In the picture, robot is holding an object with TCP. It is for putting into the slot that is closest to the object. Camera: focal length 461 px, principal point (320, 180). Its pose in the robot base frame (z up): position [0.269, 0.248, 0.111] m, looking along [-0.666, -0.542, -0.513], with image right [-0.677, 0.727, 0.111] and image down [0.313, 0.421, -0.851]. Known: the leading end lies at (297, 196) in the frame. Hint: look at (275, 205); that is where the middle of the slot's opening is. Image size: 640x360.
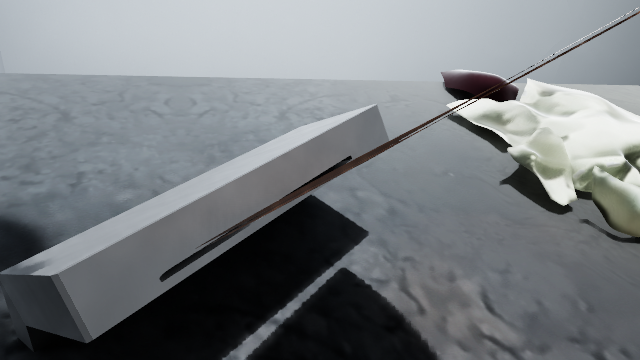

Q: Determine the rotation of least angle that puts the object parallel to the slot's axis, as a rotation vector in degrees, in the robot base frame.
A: [-14, 2, -4]
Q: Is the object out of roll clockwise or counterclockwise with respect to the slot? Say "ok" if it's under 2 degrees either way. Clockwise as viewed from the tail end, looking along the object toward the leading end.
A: clockwise
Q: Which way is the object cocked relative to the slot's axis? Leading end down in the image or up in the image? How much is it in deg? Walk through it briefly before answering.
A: Leading end at (297, 196)
50 mm back along its center line: (453, 110)
If it were straight, that would be at (468, 170)
The difference has a component of 61.3 px up in the image
At about 4.93 px/mm, that's 61.3 / 4.93 = 12.4 mm
Its tail end leans asin(12.4 / 50) = 14° that way, so its leading end points down in the image
Answer: 14 degrees down
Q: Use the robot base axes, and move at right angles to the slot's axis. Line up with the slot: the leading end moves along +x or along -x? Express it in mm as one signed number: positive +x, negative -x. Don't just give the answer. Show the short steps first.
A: Move down in the image ≈ 1.4 mm, along [0.23, 0.54, -0.81]
Move farther from the camera ≈ -2.5 mm, along [-0.97, 0.07, -0.23]
x: 1.4 × 0.23 + -2.5 × -0.97 = 2.7 mm
Answer: 2.7
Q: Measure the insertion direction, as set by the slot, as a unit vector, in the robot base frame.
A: [0.07, -0.84, -0.54]
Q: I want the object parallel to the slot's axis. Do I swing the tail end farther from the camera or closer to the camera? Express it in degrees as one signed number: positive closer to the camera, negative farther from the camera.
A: 1
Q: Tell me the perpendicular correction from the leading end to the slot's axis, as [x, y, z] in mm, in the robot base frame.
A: [2.7, 0.6, -0.6]
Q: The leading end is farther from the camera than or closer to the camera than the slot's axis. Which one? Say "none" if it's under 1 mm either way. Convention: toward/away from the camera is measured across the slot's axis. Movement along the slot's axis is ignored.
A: farther
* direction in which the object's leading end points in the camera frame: [-0.67, 0.37, 0.64]
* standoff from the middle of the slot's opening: 6.4 mm
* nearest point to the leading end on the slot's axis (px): (291, 202)
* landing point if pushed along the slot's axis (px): (281, 199)
